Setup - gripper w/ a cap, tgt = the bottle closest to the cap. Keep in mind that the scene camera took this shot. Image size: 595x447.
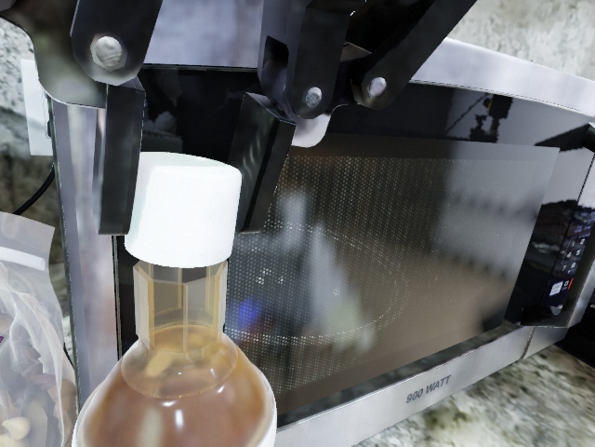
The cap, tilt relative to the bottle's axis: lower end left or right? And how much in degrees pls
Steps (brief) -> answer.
Lower end at (180, 245)
20 mm back along its center line: (188, 179)
If it were straight, that would be at (180, 178)
The difference has a component of 7.5 px right
At about 3.78 px/mm, that's 7.5 / 3.78 = 2.0 mm
Its top leans asin(2.0 / 20) = 6° that way, so its lower end points left
Answer: 6° left
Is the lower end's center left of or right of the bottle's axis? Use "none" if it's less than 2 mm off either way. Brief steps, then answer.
Lower end at (180, 245), bottle at (182, 263)
Gap along the axis ≈ 3.9 mm
Pushed straight on, it lands at (180, 257)
Its miss has a component of 2.0 px left
Scale that way ≈ 3.59 px/mm
Offset = 2.0 / 3.59 = 0.6 mm
Answer: none
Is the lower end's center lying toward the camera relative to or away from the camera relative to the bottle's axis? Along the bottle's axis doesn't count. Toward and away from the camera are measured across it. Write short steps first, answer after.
Lower end at (180, 245), bottle at (182, 263)
Gap along the axis ≈ 3.9 mm
Pushed straight on, it lands at (180, 257)
Its miss has a component of 5.8 px away from the camera
Scale that way ≈ 1.47 px/mm
Offset = 5.8 / 1.47 = 3.9 mm
Answer: Away
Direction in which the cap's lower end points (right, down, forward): [-0.19, 0.94, 0.27]
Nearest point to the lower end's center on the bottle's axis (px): (182, 251)
